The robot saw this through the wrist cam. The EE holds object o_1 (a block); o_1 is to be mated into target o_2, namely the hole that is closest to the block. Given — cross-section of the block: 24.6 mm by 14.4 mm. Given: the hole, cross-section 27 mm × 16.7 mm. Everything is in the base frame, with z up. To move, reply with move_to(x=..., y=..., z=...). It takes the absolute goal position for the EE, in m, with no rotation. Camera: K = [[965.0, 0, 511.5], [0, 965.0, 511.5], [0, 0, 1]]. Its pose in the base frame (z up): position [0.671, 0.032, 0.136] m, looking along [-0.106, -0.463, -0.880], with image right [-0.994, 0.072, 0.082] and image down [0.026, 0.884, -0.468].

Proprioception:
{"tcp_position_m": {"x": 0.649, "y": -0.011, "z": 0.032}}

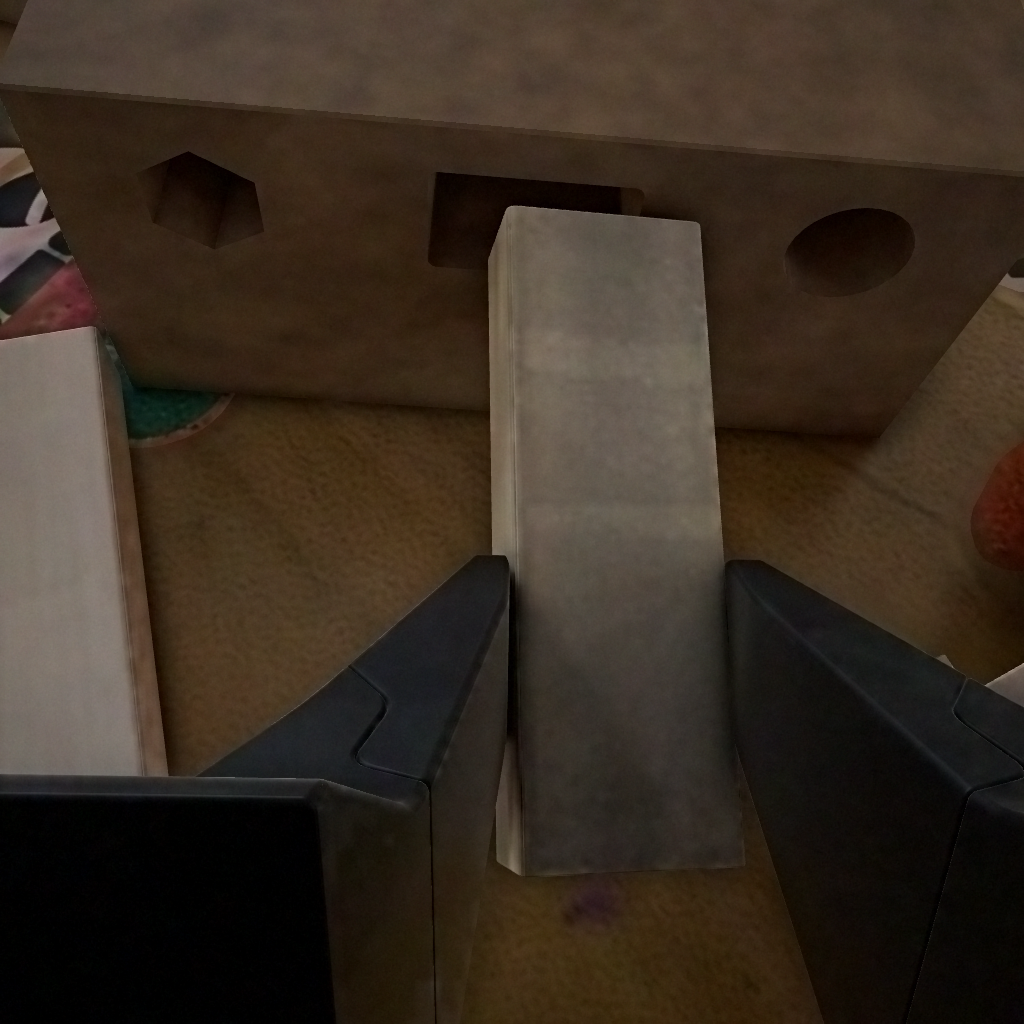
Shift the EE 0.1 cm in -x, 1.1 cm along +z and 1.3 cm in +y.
move_to(x=0.648, y=0.002, z=0.043)

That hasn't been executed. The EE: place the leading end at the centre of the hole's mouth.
move_to(x=0.656, y=-0.015, z=0.030)
